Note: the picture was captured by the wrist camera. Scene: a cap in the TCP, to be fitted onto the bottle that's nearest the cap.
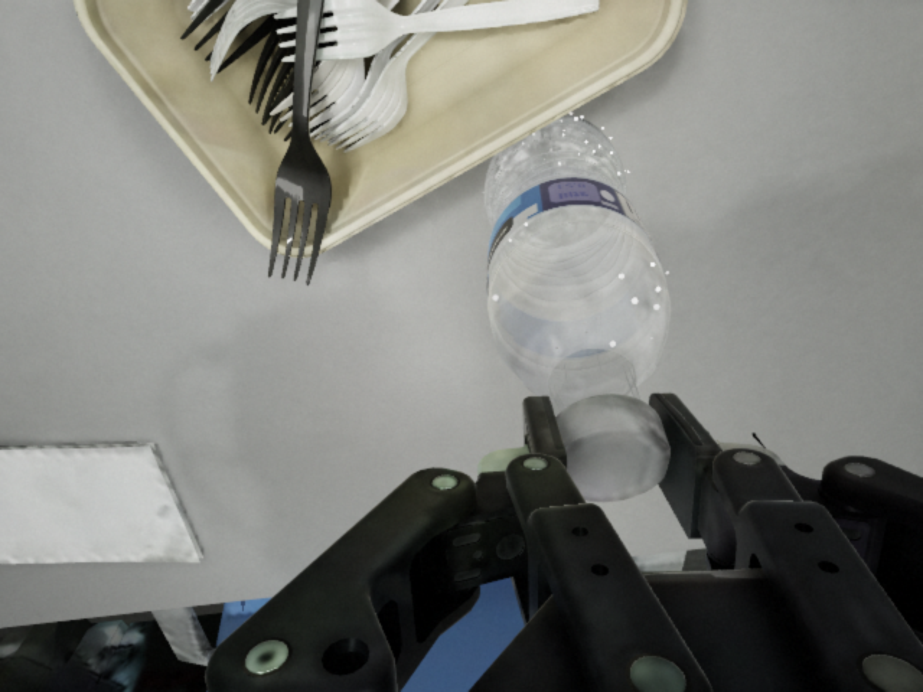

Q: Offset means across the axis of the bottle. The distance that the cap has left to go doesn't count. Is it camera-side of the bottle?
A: No.
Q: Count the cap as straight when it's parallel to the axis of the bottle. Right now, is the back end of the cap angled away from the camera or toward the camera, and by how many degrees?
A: Away from the camera, 7 degrees
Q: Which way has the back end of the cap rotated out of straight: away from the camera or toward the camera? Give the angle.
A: Away from the camera, 7°
